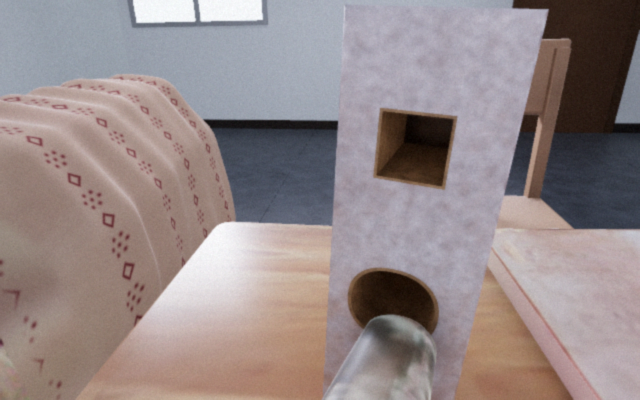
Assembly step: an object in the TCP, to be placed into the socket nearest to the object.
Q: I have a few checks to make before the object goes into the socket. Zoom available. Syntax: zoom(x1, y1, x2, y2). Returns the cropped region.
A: zoom(330, 210, 520, 400)
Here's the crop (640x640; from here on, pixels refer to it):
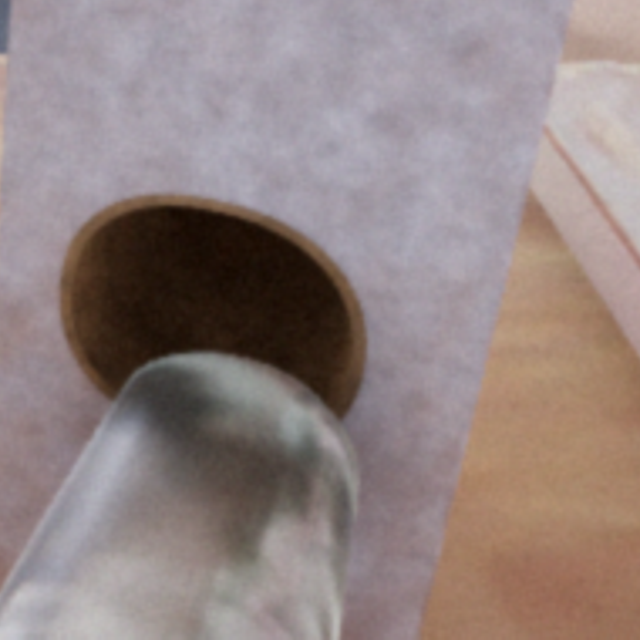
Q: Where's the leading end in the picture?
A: x=238, y=442
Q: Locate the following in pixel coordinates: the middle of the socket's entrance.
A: x=206, y=326
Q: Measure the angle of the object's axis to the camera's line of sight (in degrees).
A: 41°
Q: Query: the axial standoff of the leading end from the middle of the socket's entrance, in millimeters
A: 5.0 mm
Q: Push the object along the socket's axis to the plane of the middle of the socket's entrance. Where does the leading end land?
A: x=249, y=407
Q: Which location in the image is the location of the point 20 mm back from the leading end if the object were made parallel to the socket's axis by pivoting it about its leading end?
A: x=186, y=608
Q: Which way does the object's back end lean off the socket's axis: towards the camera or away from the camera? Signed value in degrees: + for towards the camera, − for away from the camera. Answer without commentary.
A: 1
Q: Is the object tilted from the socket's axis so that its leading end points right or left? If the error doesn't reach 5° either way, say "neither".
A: neither
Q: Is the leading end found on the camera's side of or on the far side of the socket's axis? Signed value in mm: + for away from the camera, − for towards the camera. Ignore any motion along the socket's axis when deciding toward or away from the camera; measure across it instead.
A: 7.0
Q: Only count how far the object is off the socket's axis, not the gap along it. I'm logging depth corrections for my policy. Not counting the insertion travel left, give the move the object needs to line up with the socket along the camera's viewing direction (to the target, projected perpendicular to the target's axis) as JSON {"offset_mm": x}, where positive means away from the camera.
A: {"offset_mm": -7.0}
